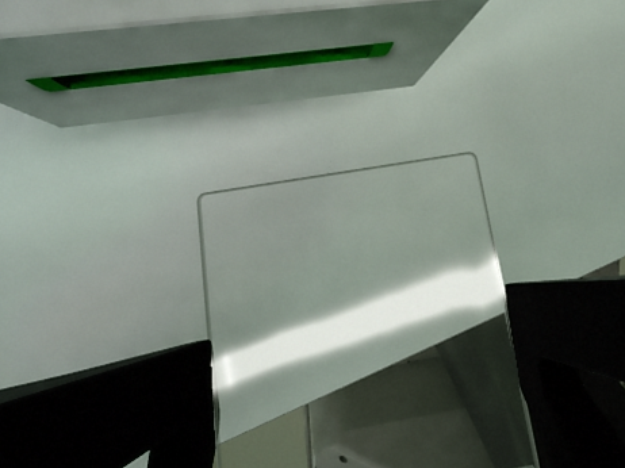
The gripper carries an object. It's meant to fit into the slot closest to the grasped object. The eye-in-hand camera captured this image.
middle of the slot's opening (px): (223, 66)
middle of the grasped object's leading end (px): (337, 172)
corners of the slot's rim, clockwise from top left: (50, 78), (374, 44), (368, 56), (68, 89)
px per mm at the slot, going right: 5.5
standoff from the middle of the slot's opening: 22.5 mm
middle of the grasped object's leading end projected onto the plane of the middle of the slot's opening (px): (321, 53)
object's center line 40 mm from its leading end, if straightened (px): (372, 416)
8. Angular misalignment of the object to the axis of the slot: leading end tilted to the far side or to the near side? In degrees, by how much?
0°
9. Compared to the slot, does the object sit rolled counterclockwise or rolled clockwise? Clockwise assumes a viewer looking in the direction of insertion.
counterclockwise
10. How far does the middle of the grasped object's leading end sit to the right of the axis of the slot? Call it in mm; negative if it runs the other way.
18.3
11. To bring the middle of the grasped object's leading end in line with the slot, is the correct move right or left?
left
